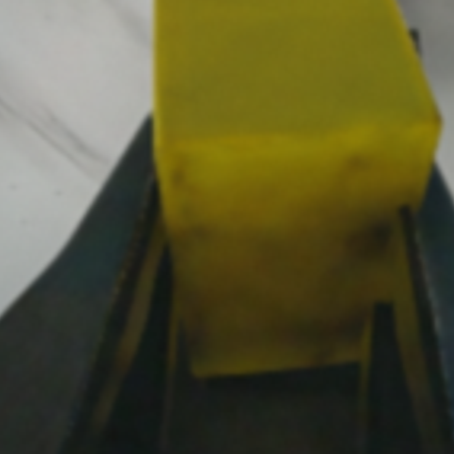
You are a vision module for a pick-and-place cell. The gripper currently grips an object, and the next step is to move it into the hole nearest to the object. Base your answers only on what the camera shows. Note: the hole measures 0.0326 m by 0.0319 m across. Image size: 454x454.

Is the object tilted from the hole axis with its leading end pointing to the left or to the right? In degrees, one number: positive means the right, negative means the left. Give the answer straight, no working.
1

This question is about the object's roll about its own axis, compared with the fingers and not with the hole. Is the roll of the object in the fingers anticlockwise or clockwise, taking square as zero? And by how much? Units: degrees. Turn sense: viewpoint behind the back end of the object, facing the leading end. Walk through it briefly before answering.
Across its leading end, its midline runs from x=186, y=302 to x=360, y=285
Square in the fingers, that would run from x=187, y=290 to x=361, y=297
So it's rolled about 9° anticlockwise
Final answer: anticlockwise, 9°

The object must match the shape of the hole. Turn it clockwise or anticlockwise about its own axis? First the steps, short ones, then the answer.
Across its leading end, its midline runs from x=186, y=302 to x=360, y=285
Matched to the hole, that would run from x=187, y=290 to x=361, y=296
So it's rolled about 9° anticlockwise
Final answer: clockwise

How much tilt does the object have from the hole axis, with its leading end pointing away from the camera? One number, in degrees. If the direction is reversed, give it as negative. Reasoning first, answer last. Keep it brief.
If it were straight, the object would be seen about 22° from end-on
It's seen about 29° from end-on
Its back end leans 29 - 22 = 7° further from the camera, so its leading end points nearer to the camera
Final answer: -7
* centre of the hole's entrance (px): x=298, y=308
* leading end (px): x=274, y=295
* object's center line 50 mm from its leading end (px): x=282, y=89
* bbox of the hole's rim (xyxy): [198, 226, 391, 394]
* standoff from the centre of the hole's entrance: 6.9 mm
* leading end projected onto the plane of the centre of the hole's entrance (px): x=273, y=309
